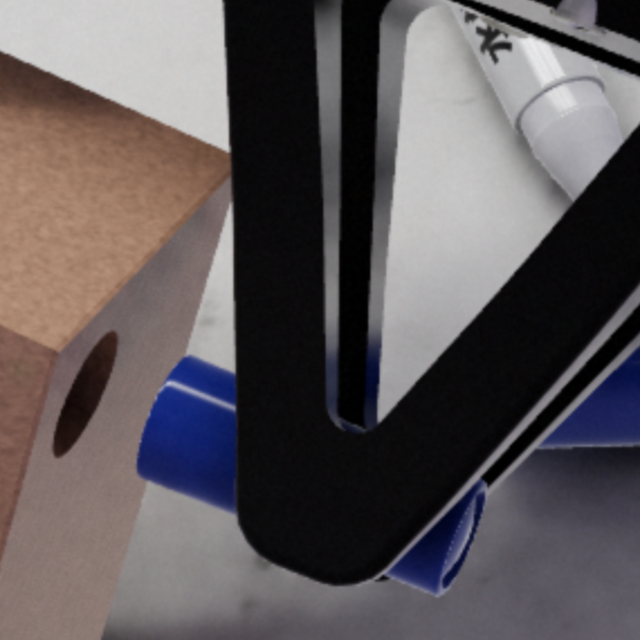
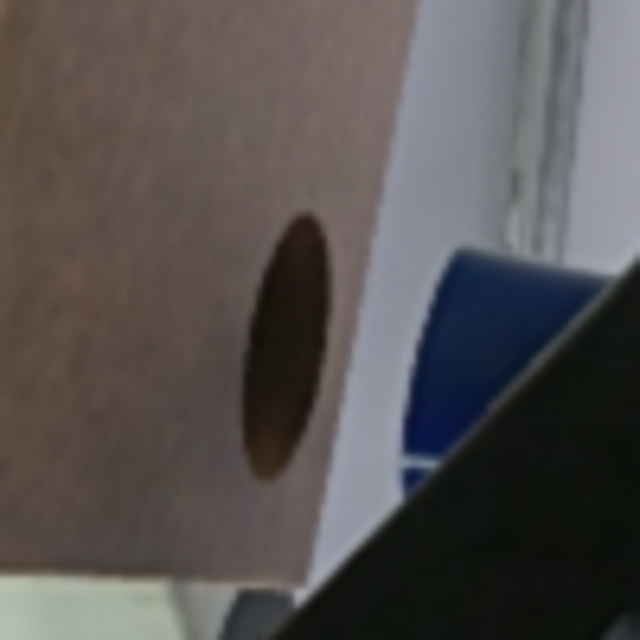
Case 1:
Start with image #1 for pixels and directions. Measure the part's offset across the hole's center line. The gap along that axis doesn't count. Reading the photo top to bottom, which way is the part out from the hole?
Toward the top

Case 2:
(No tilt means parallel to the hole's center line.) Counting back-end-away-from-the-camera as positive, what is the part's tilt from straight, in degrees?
-1.7 degrees

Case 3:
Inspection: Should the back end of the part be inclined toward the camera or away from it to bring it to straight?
The back end should be inclined 1.7° away from the camera.

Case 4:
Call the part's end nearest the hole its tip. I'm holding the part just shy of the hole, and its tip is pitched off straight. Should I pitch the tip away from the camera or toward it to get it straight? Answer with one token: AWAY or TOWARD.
TOWARD

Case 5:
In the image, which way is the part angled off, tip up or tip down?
Tip down

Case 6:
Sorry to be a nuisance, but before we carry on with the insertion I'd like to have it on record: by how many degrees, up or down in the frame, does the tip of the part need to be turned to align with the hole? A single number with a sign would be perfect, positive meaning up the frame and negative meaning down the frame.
+2.1°

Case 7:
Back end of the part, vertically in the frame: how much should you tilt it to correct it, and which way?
2.1°, down

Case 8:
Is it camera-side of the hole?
No.

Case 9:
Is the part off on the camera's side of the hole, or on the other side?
the other side

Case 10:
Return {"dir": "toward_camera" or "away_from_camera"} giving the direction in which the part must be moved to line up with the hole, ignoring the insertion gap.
{"dir": "toward_camera"}
